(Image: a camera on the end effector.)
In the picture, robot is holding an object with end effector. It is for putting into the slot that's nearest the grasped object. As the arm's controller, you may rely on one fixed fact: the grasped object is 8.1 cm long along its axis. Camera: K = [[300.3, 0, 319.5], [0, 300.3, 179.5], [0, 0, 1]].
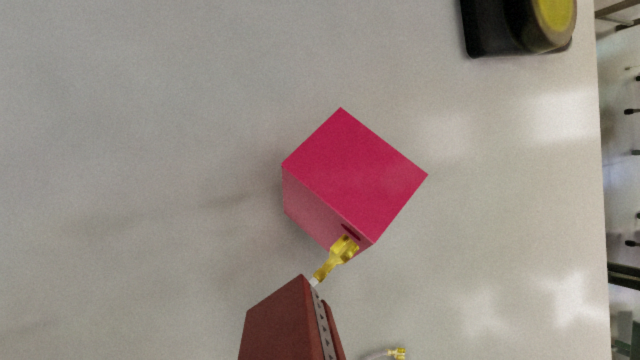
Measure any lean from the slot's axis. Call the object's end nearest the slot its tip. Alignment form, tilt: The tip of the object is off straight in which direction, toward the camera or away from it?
The tip is off straight by 9° away from the camera.
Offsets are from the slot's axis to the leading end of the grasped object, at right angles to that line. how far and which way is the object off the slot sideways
2.0 mm right
